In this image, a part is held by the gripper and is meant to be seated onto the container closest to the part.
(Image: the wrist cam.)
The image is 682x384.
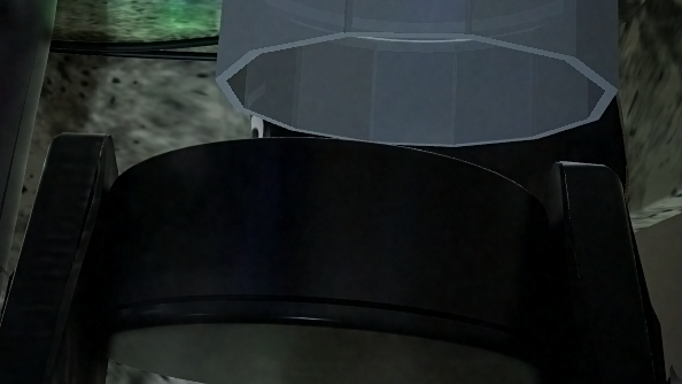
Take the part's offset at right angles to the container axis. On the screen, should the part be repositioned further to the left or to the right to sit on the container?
It should be repositioned further to the right.

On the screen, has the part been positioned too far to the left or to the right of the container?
It has been positioned too far to the left.

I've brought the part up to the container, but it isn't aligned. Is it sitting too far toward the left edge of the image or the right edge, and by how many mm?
The left edge, 9.9 mm

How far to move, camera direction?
2.5 mm toward the camera.

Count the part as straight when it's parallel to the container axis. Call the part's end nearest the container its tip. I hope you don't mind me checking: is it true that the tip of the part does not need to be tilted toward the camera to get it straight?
No

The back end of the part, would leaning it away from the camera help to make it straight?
Yes

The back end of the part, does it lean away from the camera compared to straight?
No
